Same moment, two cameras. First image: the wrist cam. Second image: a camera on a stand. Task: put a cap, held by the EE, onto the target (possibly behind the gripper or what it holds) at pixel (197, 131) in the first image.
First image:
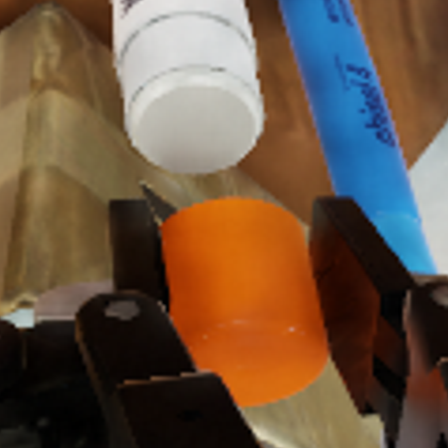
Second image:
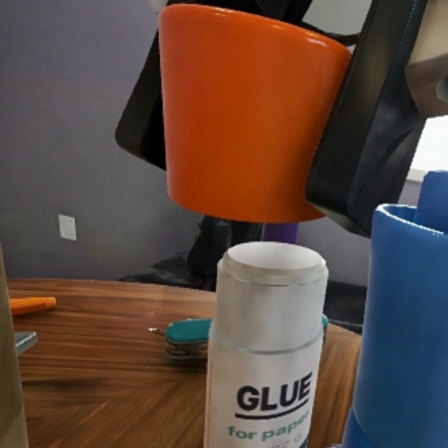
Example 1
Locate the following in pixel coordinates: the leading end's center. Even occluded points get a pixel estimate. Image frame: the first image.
(226, 246)

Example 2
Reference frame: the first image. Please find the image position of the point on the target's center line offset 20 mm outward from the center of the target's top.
(207, 211)

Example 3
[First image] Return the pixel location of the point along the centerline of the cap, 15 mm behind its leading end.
(235, 318)

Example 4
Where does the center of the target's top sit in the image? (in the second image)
(277, 253)

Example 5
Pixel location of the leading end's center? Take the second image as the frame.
(259, 198)

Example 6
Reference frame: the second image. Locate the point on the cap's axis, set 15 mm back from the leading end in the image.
(261, 107)

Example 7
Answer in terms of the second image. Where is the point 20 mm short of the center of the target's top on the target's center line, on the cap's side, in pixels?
(286, 165)

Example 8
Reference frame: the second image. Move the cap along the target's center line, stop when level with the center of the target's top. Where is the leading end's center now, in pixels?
(253, 274)

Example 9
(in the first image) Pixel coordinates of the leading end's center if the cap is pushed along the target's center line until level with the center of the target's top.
(218, 189)

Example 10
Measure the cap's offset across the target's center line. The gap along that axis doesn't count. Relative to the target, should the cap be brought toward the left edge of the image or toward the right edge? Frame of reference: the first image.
It should be brought toward the left edge.

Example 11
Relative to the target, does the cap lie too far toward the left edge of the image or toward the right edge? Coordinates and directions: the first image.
It lies too far toward the right edge.

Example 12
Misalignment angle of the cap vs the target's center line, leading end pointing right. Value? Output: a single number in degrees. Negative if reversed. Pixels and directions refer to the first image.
-0.5

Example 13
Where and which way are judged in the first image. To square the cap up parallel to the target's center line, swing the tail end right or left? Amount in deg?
0.5° left

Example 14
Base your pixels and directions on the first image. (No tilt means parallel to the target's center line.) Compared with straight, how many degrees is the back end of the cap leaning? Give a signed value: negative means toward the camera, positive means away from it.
+6.6°

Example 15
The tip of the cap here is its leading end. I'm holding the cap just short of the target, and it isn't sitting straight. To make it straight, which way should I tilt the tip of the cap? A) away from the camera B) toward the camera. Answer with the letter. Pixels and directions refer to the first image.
A

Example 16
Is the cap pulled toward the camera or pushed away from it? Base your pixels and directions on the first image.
pushed

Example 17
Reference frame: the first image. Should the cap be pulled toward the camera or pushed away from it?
pulled

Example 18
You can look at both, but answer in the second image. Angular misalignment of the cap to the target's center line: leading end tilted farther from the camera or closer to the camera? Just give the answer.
Farther
